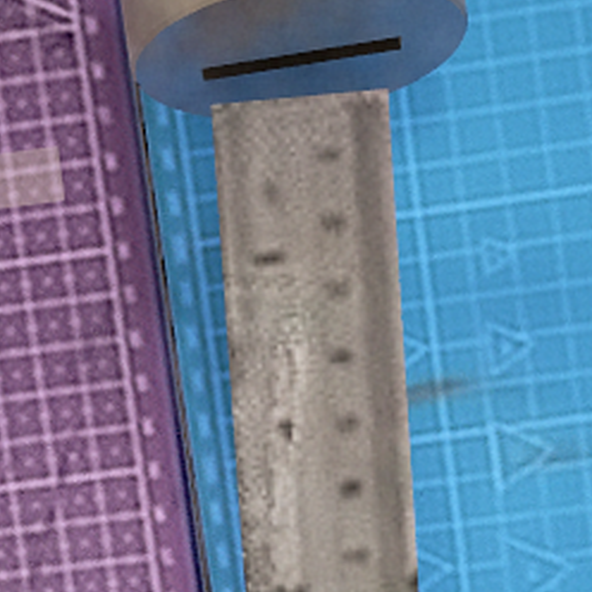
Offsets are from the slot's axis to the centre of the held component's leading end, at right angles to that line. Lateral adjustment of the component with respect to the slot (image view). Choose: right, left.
Right

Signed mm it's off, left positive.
1 mm

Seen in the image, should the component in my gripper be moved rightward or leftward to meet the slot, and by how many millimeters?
Rightward, 1 mm

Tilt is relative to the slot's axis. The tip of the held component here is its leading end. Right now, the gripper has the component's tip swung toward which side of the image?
Right
